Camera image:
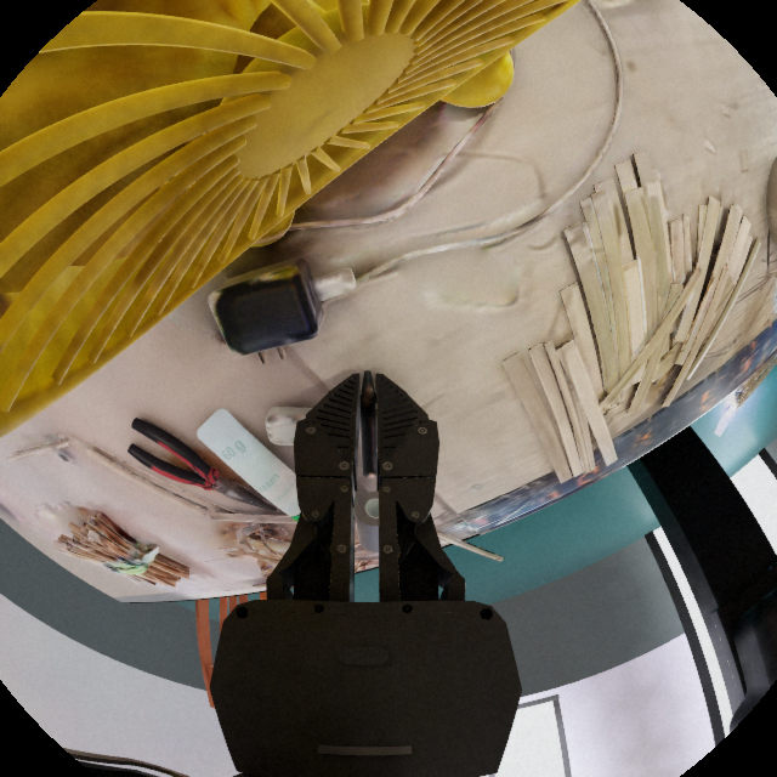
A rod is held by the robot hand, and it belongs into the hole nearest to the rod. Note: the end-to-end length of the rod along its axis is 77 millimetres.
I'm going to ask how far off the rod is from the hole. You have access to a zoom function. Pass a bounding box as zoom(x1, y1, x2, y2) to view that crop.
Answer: zoom(310, 430, 460, 580)
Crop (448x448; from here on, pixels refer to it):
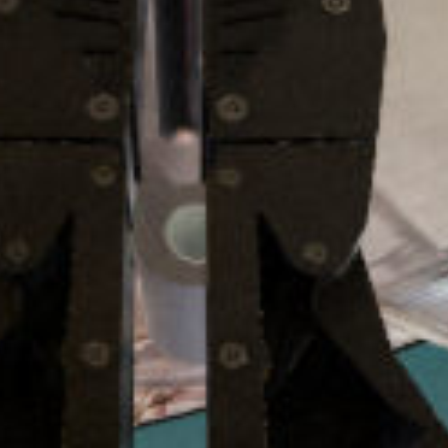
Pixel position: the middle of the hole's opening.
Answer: x=197, y=233
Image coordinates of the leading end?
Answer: x=178, y=132
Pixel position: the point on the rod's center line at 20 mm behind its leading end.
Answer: x=176, y=63
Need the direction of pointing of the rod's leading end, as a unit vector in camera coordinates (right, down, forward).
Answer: [-0.01, 0.91, 0.42]
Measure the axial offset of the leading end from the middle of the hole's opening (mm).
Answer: 30.3 mm
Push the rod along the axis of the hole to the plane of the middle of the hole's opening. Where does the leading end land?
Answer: x=183, y=206
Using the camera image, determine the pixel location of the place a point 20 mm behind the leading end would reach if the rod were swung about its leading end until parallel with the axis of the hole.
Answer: x=174, y=74
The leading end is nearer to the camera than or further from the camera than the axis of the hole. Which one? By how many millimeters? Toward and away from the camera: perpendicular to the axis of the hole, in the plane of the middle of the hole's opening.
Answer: Further, 8.6 mm
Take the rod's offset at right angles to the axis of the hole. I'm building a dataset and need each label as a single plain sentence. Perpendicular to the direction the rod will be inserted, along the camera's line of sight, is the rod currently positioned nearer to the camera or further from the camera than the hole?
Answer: It is positioned further from the camera.
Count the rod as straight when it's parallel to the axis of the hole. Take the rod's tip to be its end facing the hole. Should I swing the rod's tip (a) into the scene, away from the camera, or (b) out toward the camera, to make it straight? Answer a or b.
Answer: a
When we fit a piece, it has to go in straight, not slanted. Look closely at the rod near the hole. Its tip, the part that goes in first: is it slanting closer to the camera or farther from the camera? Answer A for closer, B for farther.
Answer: A
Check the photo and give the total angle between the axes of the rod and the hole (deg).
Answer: 11°
